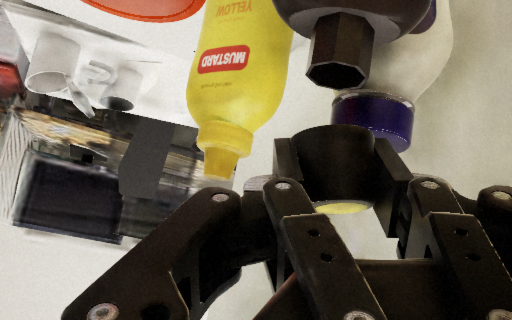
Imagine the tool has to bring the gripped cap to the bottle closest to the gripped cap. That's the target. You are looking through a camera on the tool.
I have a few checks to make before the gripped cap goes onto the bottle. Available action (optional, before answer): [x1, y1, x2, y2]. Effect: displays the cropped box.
[200, 0, 480, 280]
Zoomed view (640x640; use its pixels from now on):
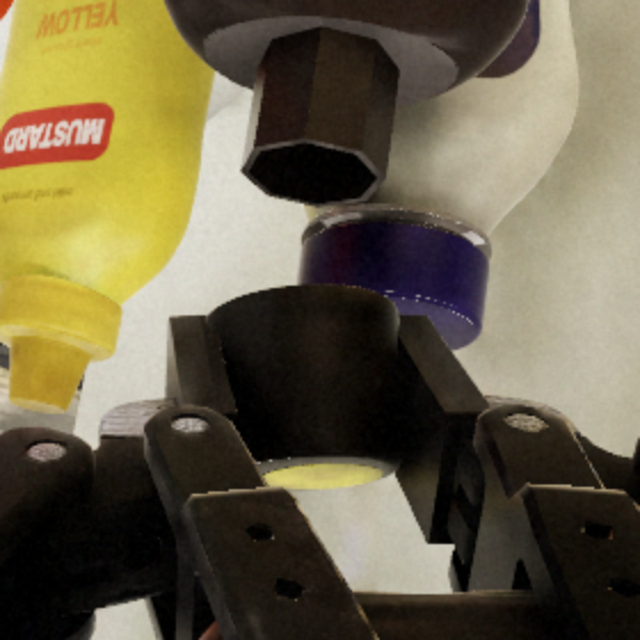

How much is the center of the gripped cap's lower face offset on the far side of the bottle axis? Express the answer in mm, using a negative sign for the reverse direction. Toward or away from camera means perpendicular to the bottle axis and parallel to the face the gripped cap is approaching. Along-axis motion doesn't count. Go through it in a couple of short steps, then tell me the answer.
Leading end at (299, 320), bottle at (311, 175)
Gap along the axis ≈ 30.9 mm
Pushed straight on, it lands at (323, 154)
Its miss has a component of 22.0 px closer to the camera
Scale that way ≈ 2.67 px/mm
Offset = 22.0 / 2.67 = 8.2 mm
Answer: -8.2

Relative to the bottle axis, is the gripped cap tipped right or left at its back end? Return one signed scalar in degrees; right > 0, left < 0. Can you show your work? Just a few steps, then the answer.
Leading end at (299, 320)
20 mm back along its center line: (307, 436)
If it were straight, that would be at (282, 436)
The difference has a component of 24.6 px right
At about 6.3 px/mm, that's 24.6 / 6.3 = 3.9 mm
Its back end leans asin(3.9 / 20) = 11° that way, so its leading end points left
Answer: 11

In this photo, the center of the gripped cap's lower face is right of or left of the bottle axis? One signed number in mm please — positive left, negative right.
-1.5
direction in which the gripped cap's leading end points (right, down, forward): [-0.01, -0.95, 0.31]
